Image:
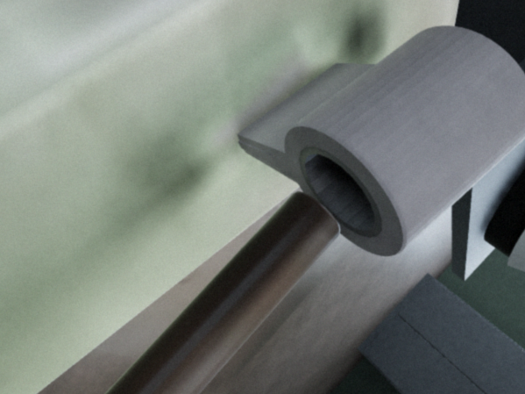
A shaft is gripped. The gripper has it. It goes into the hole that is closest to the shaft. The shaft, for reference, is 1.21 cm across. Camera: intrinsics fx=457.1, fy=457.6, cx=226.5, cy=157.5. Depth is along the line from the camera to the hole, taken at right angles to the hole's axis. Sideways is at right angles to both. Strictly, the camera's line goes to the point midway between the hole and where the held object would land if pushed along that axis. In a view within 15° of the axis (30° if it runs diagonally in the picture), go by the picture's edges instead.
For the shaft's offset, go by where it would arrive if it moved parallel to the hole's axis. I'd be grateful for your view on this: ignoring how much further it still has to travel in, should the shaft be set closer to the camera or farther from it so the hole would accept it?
closer
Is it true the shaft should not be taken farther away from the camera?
Yes
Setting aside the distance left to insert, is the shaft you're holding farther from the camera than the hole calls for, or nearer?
Farther
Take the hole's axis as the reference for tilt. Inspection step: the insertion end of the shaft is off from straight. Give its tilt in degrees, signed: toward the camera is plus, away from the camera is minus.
5°
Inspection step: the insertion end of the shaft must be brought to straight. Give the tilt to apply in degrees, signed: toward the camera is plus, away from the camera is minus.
-5°
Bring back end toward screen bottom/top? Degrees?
Toward screen top, 8°
